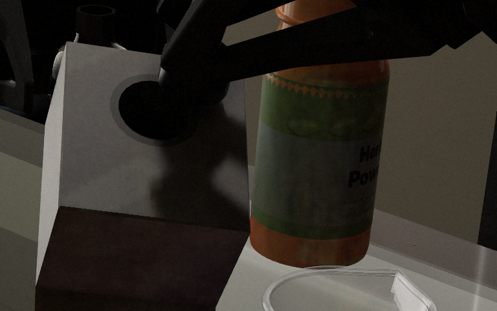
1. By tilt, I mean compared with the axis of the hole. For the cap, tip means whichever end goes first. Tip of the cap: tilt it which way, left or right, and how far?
6° to the left
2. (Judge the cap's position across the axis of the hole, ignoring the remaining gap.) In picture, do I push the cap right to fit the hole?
No
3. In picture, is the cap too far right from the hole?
Yes
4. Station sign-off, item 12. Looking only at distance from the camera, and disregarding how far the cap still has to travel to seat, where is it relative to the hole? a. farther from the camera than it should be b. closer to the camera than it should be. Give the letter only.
a
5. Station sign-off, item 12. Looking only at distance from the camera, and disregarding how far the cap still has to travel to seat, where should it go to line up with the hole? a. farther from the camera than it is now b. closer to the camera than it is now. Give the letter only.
b
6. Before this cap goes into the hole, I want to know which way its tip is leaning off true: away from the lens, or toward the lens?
Toward the lens
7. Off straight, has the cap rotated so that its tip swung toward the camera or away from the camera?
Toward the camera
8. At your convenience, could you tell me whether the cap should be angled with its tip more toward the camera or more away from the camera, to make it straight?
Away
